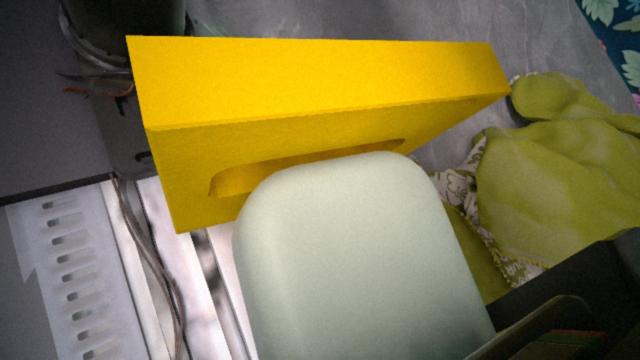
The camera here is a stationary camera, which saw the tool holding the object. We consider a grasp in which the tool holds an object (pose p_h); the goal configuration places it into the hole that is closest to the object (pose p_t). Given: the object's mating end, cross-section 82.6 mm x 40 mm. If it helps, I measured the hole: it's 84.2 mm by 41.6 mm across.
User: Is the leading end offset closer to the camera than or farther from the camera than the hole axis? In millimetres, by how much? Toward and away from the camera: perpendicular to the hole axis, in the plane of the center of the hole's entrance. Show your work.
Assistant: Leading end at (322, 169), hole at (310, 168)
Gap along the axis ≈ 2.3 mm
Pushed straight in, it lands at (320, 164)
Its miss has a component of 0.9 px closer to the camera
Scale that way ≈ 0.55 px/mm
Offset = 0.9 / 0.55 = 1.6 mm
=> 1.6 mm closer

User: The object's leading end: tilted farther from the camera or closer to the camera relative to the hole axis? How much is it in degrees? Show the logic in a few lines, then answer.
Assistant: If it were straight, the object would be seen about 77° from end-on
It's seen about 76° from end-on
Its rear end leans 77 - 76 = 1° closer to the camera, so its leading end points farther from the camera
=> 1 deg farther

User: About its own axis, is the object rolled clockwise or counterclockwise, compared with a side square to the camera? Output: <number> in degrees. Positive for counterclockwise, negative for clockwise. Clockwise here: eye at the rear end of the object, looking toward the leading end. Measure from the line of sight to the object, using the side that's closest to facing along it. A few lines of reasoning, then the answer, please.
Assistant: Across its leading end, its midline runs from (263, 180) to (370, 159)
Square to the camera, that would run from (264, 188) to (379, 150)
So it's rolled about 28° clockwise
=> -28

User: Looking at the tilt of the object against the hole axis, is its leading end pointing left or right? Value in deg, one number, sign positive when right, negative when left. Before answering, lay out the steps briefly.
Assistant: Leading end at (322, 169)
50 mm back along its center line: (361, 287)
If it were straight, that would be at (359, 287)
The difference has a component of 1.3 px right
At about 2.56 px/mm, that's 1.3 / 2.56 = 0.5 mm
Its rear end leans asin(0.5 / 50) = 1° that way, so its leading end points left
=> -1

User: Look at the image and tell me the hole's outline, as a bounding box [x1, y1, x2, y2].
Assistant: [206, 135, 414, 200]

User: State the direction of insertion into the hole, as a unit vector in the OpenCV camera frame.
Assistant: [-0.30, -0.94, 0.19]
